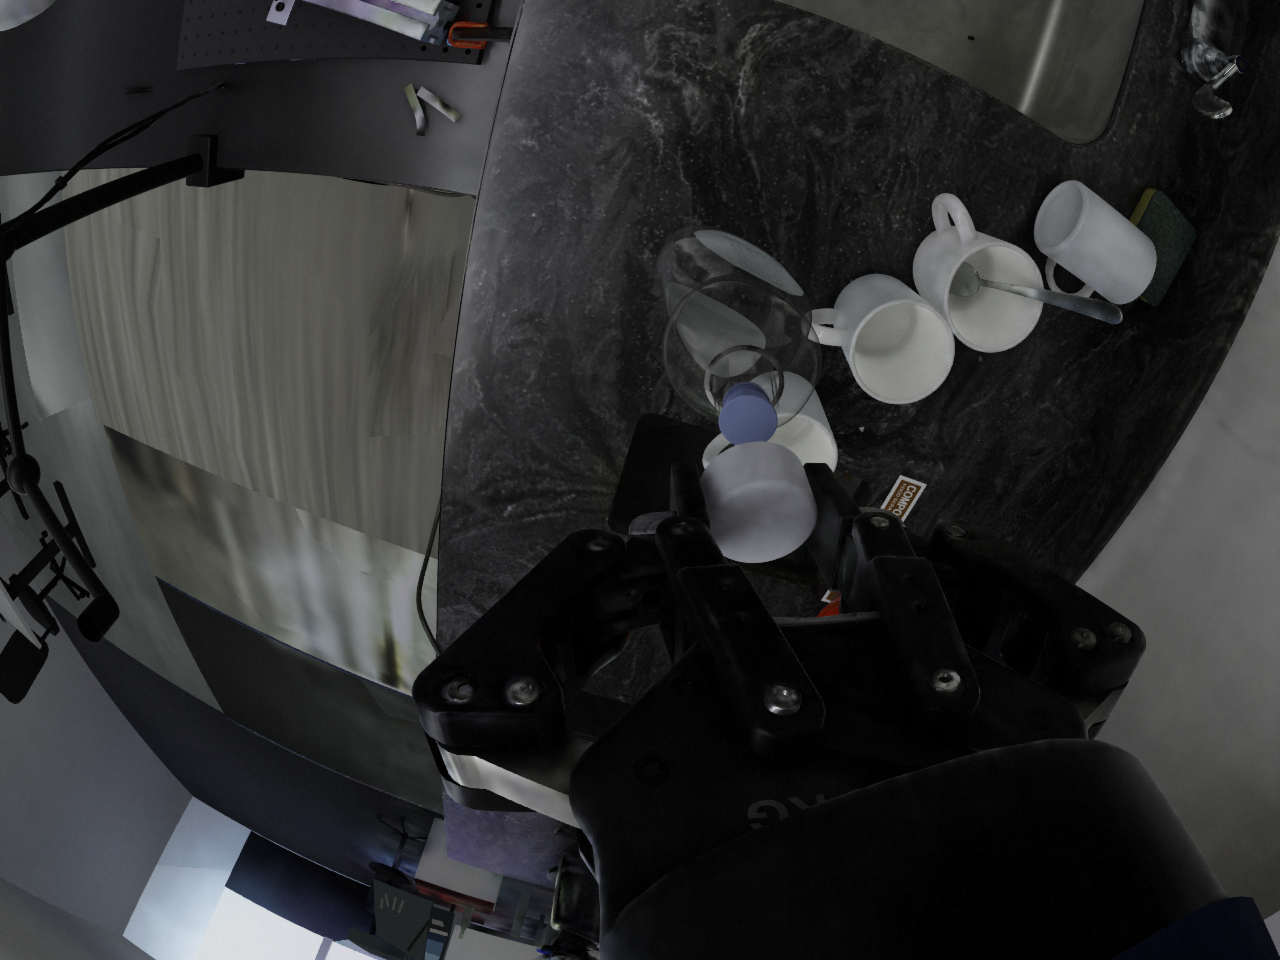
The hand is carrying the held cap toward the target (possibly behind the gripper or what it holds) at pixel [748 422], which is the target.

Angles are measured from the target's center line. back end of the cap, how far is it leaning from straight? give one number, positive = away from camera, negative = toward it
+7°
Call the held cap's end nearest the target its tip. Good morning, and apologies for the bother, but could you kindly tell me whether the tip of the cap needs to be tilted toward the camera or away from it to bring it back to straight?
Away
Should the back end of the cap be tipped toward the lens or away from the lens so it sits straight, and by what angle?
Toward the lens, 7°
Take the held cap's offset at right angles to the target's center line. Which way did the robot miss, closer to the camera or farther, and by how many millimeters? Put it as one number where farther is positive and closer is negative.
+1.9 mm
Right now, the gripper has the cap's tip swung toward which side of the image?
Left
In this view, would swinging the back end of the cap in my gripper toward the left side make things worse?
No
